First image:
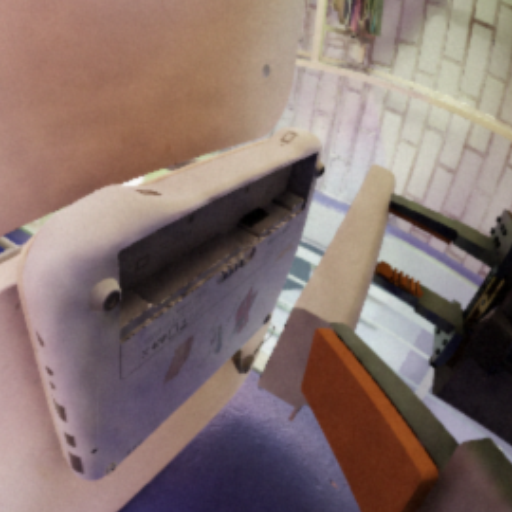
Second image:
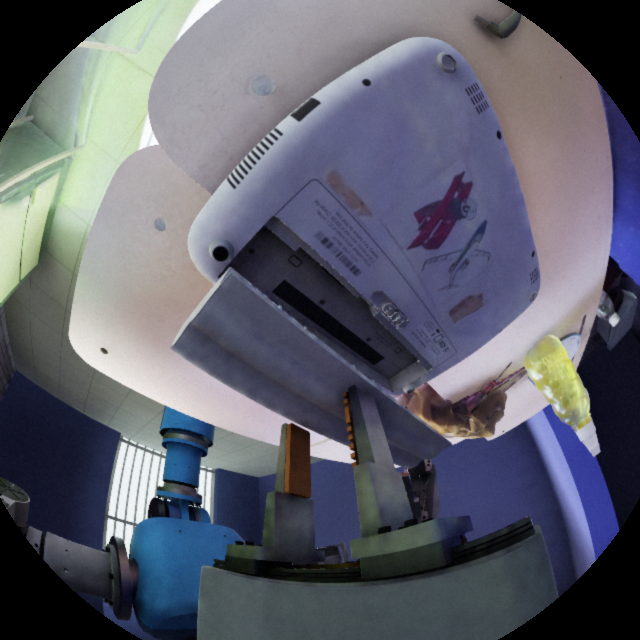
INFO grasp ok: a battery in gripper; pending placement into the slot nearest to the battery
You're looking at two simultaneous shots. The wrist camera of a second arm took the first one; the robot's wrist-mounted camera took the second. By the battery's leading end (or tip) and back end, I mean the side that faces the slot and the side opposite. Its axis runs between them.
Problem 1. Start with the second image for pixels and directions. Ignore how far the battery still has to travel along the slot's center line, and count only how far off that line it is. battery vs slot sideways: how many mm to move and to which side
14.3 mm, right
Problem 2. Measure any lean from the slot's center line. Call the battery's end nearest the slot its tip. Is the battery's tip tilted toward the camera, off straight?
No.
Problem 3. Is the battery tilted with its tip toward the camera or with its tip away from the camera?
It's tilted 8° with its tip away from the camera.
